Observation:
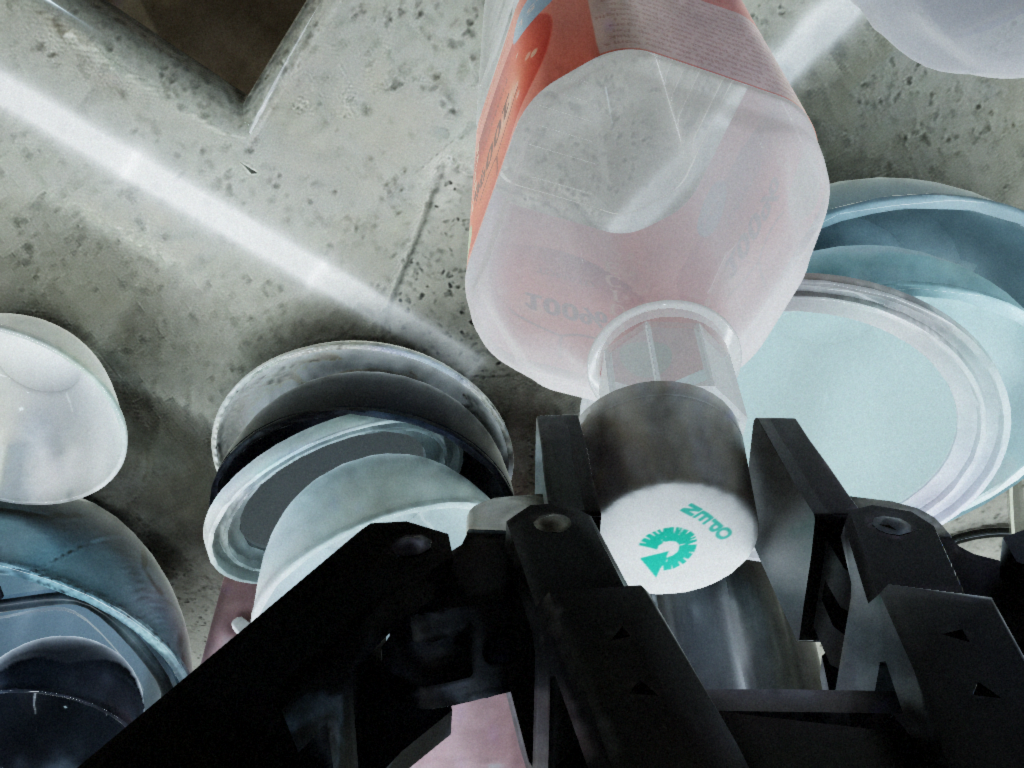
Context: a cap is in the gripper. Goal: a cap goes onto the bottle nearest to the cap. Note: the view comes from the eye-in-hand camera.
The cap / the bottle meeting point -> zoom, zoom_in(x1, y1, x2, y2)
zoom_in(510, 290, 850, 630)
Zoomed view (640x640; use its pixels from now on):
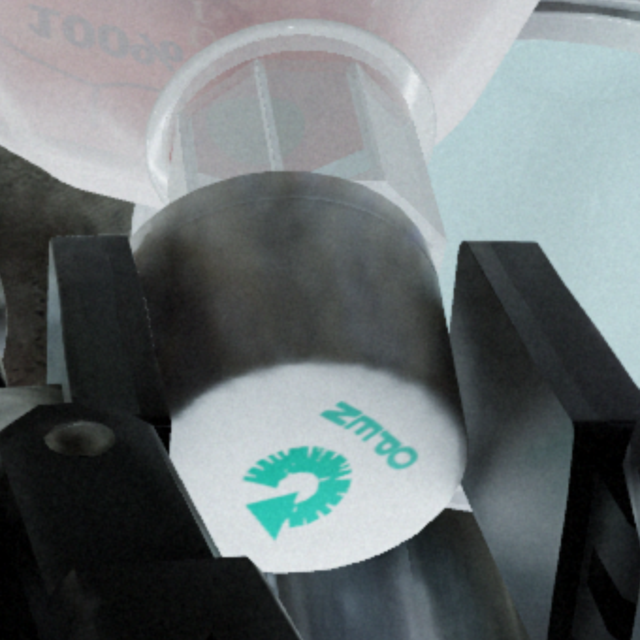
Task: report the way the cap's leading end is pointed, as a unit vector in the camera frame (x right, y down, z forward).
[0.00, -0.64, 0.77]
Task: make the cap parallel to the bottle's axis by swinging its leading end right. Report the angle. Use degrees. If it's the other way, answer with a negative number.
0
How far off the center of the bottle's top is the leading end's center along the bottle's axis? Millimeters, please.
6 mm
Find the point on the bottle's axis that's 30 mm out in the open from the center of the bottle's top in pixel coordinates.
(355, 504)
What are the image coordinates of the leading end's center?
(268, 295)
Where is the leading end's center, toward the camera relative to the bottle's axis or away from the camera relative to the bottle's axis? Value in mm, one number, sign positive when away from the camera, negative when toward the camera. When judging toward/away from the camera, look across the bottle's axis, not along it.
-4
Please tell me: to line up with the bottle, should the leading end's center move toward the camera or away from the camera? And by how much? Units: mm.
Away, 4 mm
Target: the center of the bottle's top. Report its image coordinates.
(311, 276)
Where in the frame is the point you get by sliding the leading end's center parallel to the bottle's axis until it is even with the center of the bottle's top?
(262, 257)
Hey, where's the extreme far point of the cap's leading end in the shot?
(289, 405)
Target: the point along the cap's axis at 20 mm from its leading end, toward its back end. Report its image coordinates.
(293, 446)
